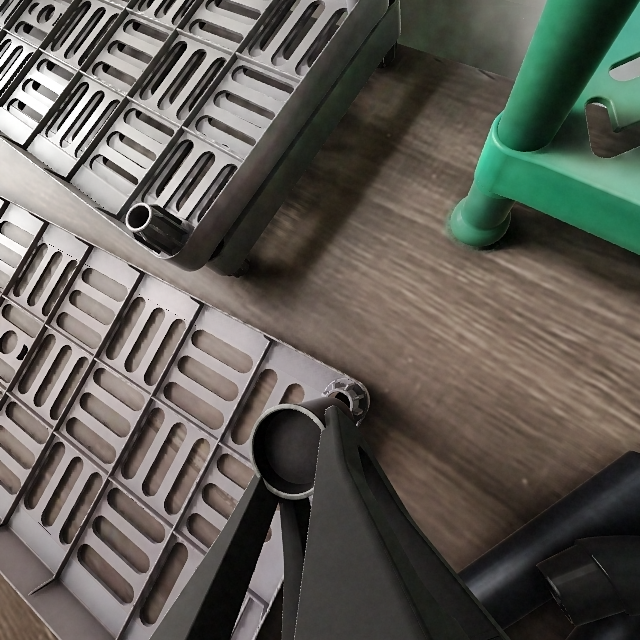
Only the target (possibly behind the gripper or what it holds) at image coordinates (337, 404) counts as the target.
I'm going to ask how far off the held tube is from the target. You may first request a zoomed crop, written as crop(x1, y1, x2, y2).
crop(270, 370, 380, 480)
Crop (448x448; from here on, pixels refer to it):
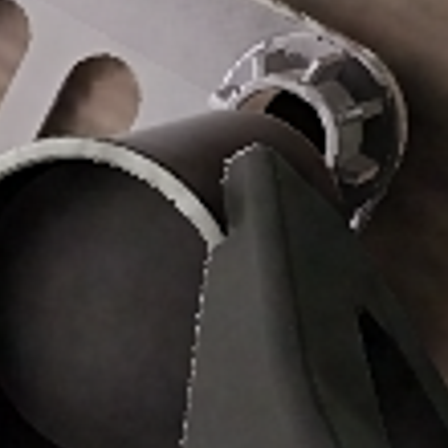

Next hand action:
Swing the held tube's back end 6.1 deg to the right and 4.9 deg toward the top of the picture, pivoting on its leading end. Move the held tube 1.7 mm to the right and 7.1 mm toward the top of the picture. Then push it straight on.

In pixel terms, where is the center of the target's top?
(276, 140)

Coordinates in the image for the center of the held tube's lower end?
(242, 218)

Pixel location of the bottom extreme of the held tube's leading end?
(245, 333)

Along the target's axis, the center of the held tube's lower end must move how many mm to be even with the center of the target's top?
Hard to tell from nearly end-on: roughly 0 to 14 mm. A side view would help.

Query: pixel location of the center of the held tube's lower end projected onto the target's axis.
(257, 147)

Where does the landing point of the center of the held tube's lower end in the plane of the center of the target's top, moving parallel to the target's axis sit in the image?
(262, 206)

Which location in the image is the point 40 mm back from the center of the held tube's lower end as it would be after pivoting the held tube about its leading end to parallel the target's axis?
(130, 284)

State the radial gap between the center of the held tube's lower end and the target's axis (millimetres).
7.3 mm
